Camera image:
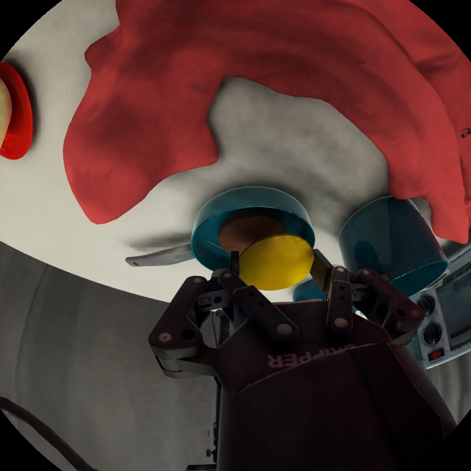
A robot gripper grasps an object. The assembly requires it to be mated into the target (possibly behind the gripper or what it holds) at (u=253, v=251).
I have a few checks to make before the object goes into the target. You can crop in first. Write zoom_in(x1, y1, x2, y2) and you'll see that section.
zoom_in(130, 100, 420, 390)
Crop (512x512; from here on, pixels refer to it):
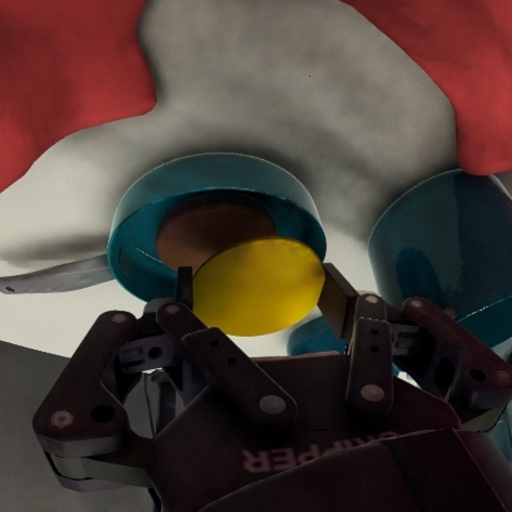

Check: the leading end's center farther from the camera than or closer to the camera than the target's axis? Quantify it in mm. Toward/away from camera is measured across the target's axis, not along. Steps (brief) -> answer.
Leading end at [257, 291], target at [217, 266]
Gap along the axis ≈ 18.4 mm
Pushed straight in, it lands at [253, 258]
Its miss has a component of 4.2 px closer to the camera
Scale that way ≈ 1.08 px/mm
Offset = 4.2 / 1.08 = 3.9 mm
=> closer, 3.9 mm

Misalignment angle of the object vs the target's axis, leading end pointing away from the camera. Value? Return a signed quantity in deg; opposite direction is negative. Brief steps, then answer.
If it were straight, the object would be seen about 62° from end-on
It's seen about 47° from end-on
Its back end leans 62 - 47 = 15° closer to the camera, so its leading end points farther from the camera
=> +15

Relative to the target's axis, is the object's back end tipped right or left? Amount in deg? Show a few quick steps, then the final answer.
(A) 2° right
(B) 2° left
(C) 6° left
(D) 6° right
Leading end at [257, 291]
10 mm back along its center line: [260, 306]
If it were straight, that would be at [259, 310]
The difference has a component of 0.9 px right
At about 2.18 px/mm, that's 0.9 / 2.18 = 0.4 mm
Its back end leans asin(0.4 / 10) = 2° that way, so its leading end points left
=> A
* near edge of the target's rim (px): [203, 190]
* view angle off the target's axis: 57°
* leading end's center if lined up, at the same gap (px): [219, 298]
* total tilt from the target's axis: 15°
